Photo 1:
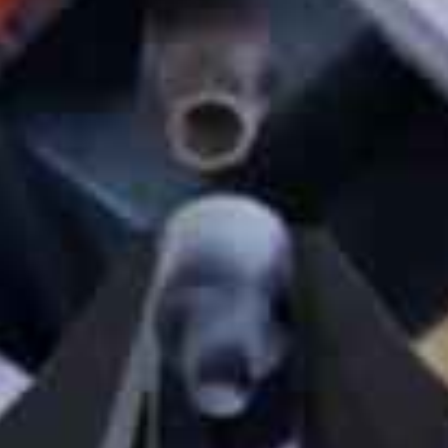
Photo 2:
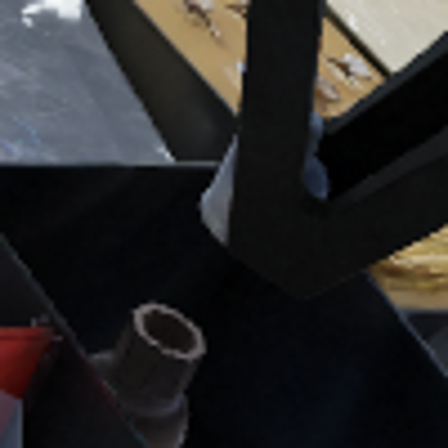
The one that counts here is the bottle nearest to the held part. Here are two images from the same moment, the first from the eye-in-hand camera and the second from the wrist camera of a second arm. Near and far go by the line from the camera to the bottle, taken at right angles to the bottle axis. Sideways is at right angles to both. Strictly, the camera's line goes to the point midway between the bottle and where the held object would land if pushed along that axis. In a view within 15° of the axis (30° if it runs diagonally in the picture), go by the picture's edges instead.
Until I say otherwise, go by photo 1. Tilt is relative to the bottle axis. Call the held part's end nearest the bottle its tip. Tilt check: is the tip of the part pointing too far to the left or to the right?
right

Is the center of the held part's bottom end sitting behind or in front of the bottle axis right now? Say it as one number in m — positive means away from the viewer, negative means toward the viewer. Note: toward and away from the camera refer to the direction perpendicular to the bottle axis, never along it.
0.0040

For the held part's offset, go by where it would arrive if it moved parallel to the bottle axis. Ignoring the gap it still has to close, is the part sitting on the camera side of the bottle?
No
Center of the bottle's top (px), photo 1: [211, 130]
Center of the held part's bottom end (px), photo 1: [227, 253]
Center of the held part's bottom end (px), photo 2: [250, 228]
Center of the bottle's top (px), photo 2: [169, 331]
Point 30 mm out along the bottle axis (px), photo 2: [247, 177]
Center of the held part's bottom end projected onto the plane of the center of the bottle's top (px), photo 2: [193, 339]
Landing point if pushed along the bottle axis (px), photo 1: [221, 154]
